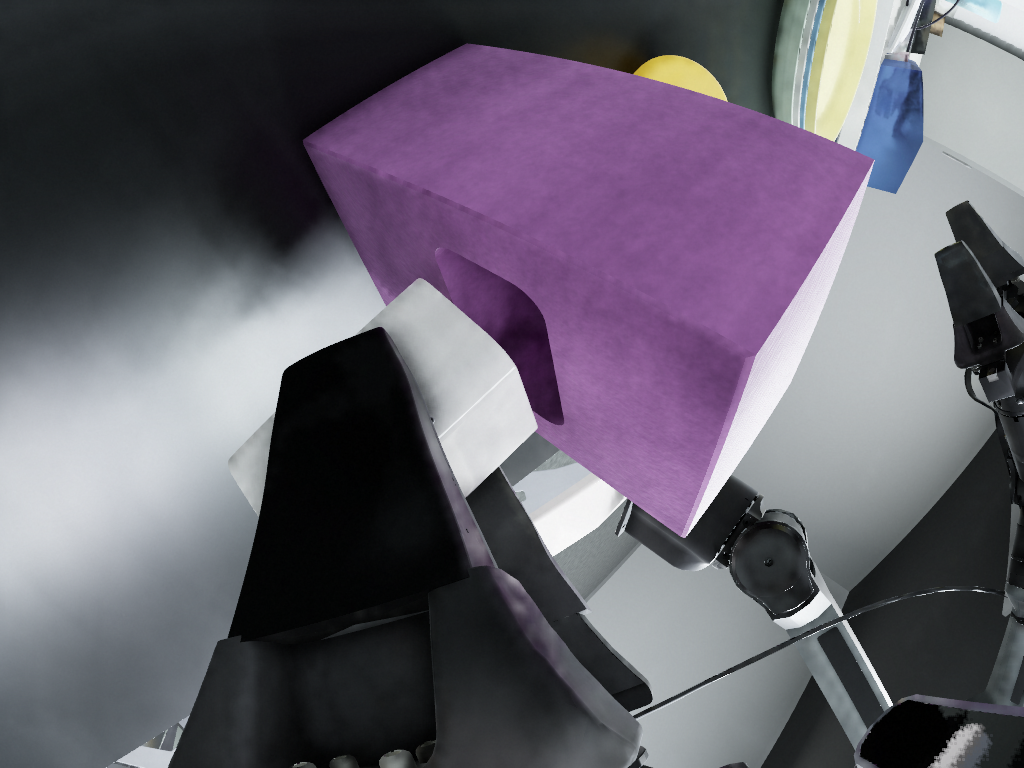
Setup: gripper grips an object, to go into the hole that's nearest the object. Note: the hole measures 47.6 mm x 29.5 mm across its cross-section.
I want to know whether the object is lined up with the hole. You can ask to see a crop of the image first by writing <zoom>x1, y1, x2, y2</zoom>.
<zoom>320, 140, 690, 510</zoom>
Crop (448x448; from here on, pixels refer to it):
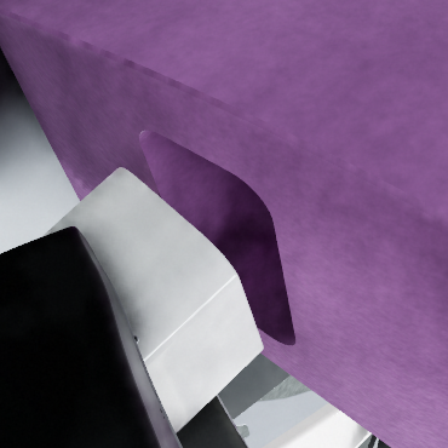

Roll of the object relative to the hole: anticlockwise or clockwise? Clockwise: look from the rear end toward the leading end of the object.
clockwise

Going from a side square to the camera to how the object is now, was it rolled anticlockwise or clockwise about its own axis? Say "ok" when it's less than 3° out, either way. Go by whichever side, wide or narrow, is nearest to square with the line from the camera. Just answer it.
anticlockwise

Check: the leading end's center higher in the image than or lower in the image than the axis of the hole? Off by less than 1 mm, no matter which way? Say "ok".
ok

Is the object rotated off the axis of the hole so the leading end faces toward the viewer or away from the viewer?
toward

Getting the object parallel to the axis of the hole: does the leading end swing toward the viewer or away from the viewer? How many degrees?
9° away
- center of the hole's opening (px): (222, 248)
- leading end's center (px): (199, 266)
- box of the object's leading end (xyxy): [110, 152, 267, 355]
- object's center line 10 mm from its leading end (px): (157, 306)
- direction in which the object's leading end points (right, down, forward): [0.71, -0.69, 0.16]
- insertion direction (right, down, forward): [0.67, -0.68, 0.30]
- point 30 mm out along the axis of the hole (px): (98, 369)
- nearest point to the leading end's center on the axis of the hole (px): (201, 268)
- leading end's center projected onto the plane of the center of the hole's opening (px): (219, 247)
